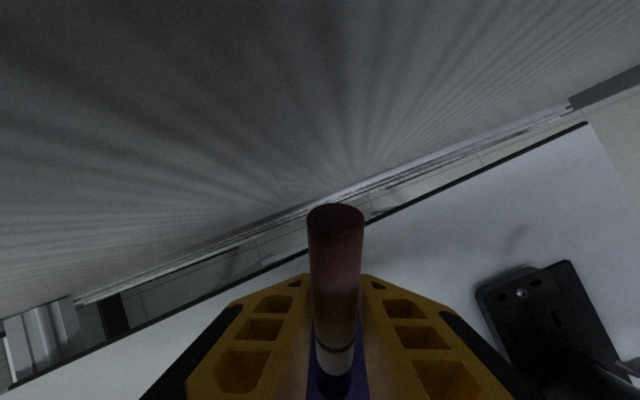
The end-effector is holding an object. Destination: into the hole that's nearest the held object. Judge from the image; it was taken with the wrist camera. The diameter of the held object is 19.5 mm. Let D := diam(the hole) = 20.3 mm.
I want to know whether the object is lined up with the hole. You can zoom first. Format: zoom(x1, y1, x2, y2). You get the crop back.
zoom(240, 220, 420, 400)
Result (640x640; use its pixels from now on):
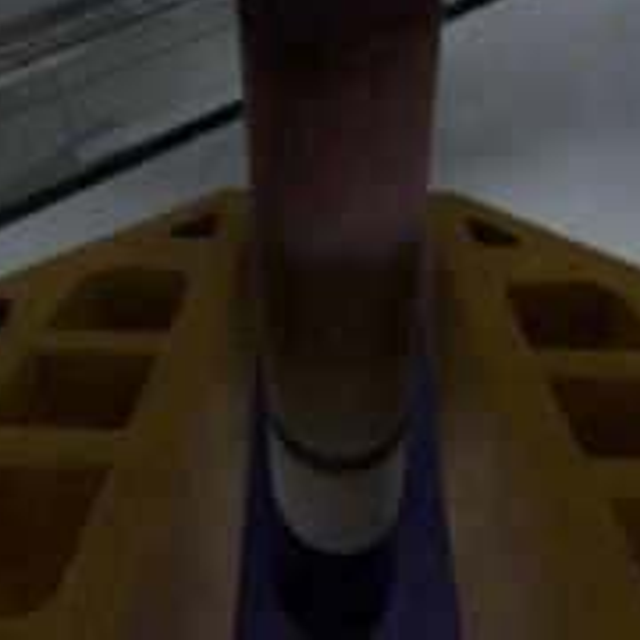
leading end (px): (337, 475)
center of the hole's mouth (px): (331, 558)
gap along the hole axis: 0.0205 m
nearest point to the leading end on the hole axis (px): (342, 491)
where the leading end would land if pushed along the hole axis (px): (326, 543)
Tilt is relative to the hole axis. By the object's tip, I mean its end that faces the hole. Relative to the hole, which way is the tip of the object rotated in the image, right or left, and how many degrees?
Right, 4 degrees
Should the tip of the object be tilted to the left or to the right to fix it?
The tip should be tilted to the left.
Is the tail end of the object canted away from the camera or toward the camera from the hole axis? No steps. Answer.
toward
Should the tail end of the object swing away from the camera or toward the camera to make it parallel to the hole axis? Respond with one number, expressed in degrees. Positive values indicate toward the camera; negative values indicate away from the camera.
-2
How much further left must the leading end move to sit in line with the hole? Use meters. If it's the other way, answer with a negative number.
-0.0012
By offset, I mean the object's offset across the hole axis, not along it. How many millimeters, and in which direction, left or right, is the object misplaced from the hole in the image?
1.2 mm, left
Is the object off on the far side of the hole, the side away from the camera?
Yes
